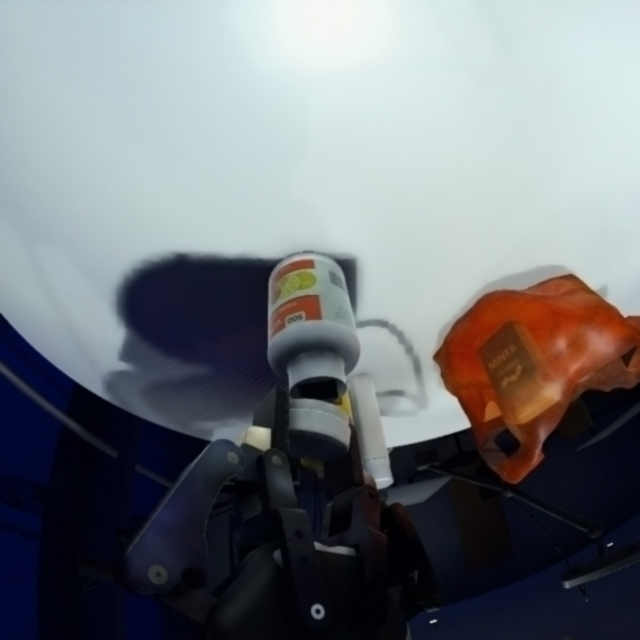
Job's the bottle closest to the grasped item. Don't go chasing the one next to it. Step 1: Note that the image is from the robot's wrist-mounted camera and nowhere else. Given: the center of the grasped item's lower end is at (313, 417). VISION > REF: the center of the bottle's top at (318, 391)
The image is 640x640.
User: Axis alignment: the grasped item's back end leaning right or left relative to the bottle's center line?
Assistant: left

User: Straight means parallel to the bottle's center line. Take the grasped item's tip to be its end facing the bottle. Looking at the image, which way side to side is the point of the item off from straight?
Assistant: Right

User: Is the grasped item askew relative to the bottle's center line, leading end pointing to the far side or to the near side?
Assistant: far side

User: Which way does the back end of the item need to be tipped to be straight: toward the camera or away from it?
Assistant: The back end needs to be tipped away from the camera.

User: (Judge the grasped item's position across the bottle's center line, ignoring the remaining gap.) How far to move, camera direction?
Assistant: 6 mm away from the camera.

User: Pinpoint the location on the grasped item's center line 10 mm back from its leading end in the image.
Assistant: (310, 434)

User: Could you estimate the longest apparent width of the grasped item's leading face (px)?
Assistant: 71

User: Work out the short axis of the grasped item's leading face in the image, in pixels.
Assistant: 32

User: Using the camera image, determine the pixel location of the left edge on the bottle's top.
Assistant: (289, 394)

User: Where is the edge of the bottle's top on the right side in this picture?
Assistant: (347, 388)

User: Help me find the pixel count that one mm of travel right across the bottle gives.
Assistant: 1.8

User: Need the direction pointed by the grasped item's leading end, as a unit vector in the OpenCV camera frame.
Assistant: [0.14, -0.70, 0.70]

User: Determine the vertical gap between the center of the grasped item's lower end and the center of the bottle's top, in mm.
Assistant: 18

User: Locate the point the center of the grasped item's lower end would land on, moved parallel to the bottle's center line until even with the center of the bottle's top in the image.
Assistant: (310, 387)

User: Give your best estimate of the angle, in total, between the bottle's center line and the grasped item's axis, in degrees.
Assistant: 14
